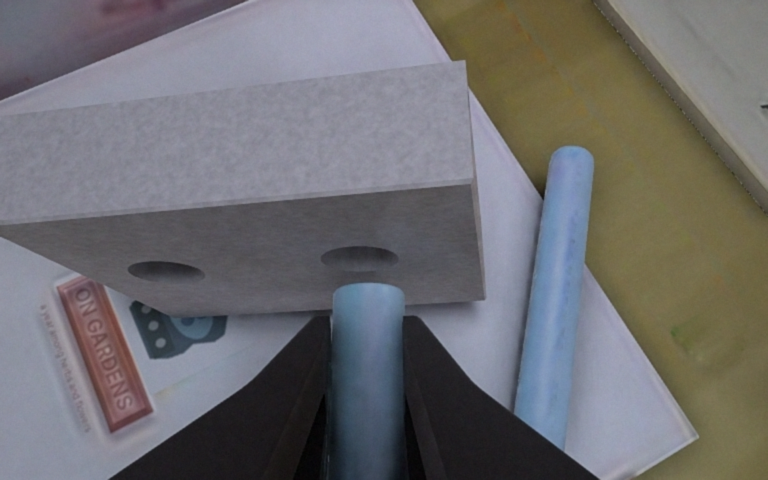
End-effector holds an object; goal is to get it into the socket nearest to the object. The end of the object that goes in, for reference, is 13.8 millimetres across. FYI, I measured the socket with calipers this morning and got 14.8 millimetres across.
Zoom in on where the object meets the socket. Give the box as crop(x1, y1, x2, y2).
crop(150, 80, 550, 480)
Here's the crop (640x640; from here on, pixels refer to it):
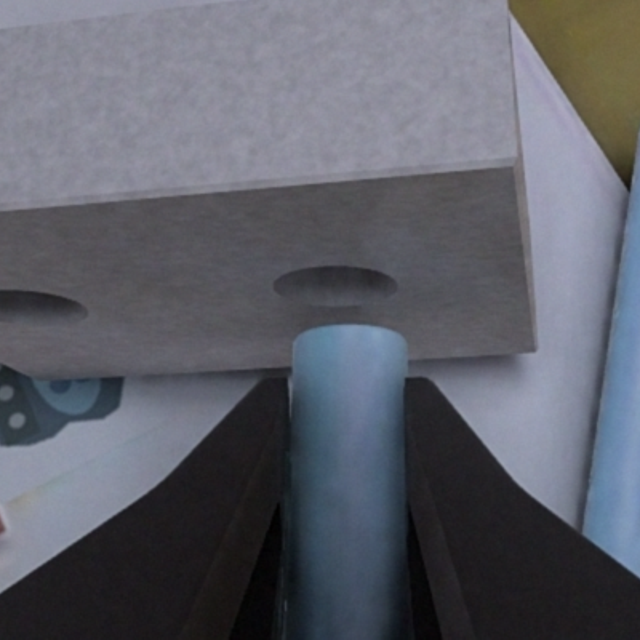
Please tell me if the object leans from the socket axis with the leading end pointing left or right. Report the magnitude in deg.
Right, 0.5 degrees
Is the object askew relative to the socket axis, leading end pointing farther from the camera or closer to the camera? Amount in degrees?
Farther, 0.4 degrees
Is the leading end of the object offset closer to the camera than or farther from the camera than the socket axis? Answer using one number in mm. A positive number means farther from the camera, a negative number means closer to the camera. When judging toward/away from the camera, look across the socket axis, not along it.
4.2
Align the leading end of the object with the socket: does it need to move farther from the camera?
No
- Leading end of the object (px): (350, 340)
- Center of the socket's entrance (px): (335, 287)
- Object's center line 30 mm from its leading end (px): (348, 602)
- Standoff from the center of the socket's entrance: 5.3 mm
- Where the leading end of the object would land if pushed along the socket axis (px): (350, 298)
